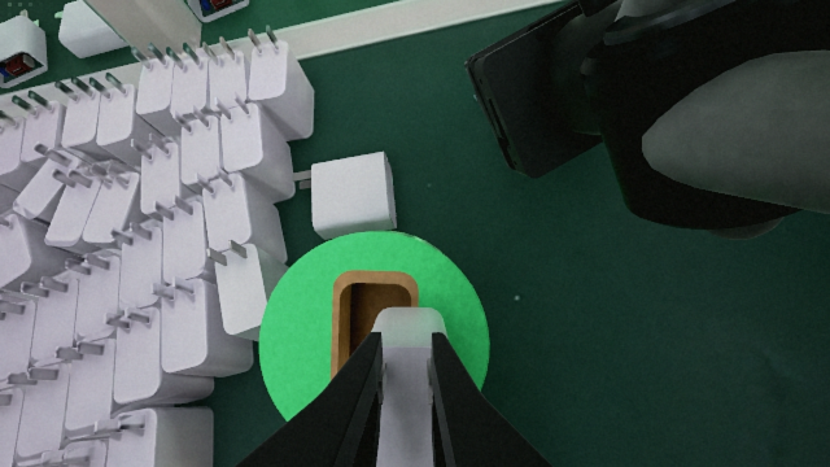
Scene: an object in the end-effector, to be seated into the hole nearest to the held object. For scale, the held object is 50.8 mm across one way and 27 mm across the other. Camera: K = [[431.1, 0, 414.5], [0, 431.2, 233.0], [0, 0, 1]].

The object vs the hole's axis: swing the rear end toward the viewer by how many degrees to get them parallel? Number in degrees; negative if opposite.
2
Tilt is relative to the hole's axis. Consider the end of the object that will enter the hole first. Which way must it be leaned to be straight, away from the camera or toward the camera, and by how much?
Away from the camera, 2°
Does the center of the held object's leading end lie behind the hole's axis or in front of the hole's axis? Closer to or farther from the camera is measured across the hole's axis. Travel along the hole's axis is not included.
behind
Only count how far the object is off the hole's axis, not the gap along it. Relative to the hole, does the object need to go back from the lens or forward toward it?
Forward toward the lens, 4.0 mm.
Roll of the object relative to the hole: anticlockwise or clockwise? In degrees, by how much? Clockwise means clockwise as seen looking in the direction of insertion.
1° anticlockwise
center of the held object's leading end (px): [409, 370]
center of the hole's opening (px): [374, 347]
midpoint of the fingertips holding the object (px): [406, 350]
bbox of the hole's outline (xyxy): [336, 282, 411, 412]
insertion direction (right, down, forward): [0.00, -0.02, 1.00]
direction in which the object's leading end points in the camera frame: [0.00, -0.04, 1.00]
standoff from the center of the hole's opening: 8.7 mm
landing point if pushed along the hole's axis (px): [409, 363]
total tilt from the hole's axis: 2°
